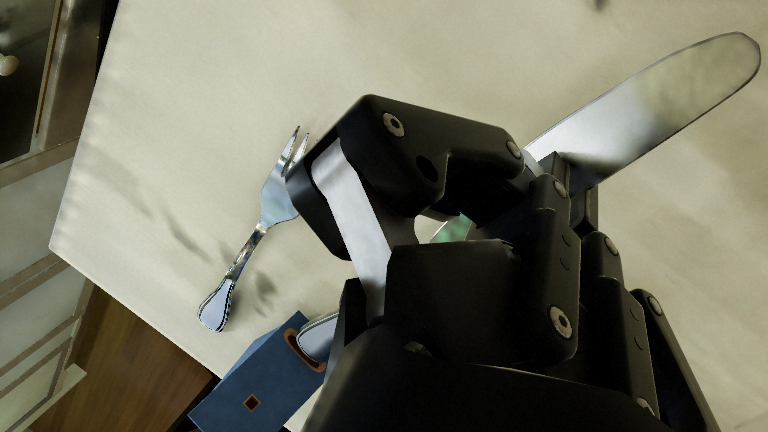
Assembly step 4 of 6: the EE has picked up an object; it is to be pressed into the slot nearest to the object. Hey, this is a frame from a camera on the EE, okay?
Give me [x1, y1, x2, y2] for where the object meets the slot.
[260, 320, 360, 420]
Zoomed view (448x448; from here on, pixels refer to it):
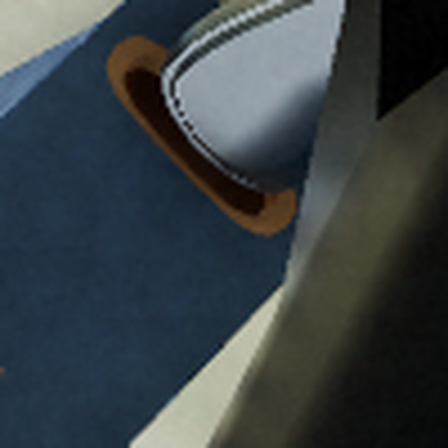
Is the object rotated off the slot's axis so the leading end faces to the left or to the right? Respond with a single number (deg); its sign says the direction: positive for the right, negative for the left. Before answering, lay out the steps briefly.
Leading end at [203, 138]
30 mm back along its center line: [316, 59]
If it were straight, that would be at [234, 109]
The difference has a component of 82.7 px to the right
At about 8.66 px/mm, that's 82.7 / 8.66 = 9.5 mm
Its tail end leans asin(9.5 / 30) = 18° that way, so its leading end points to the left
Final answer: -18
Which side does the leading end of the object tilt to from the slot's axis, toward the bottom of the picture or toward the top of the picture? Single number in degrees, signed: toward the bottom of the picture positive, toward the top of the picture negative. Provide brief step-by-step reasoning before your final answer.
Leading end at [203, 138]
30 mm back along its center line: [316, 59]
If it were straight, that would be at [234, 109]
The difference has a component of 55.0 px toward the top of the picture
At about 8.85 px/mm, that's 55.0 / 8.85 = 6.2 mm
Its tail end leans asin(6.2 / 30) = 12° that way, so its leading end points toward the bottom of the picture
Final answer: 12
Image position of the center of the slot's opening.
[201, 135]
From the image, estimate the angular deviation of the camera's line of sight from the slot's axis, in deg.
9
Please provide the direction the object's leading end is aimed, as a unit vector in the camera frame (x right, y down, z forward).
[-0.54, 0.48, 0.69]
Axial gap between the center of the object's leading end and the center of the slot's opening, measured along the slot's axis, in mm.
Unclear from nearly end-on: probably 0 to 27 mm. A look from the side would settle it.
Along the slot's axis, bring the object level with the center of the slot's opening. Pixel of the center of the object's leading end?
[201, 140]
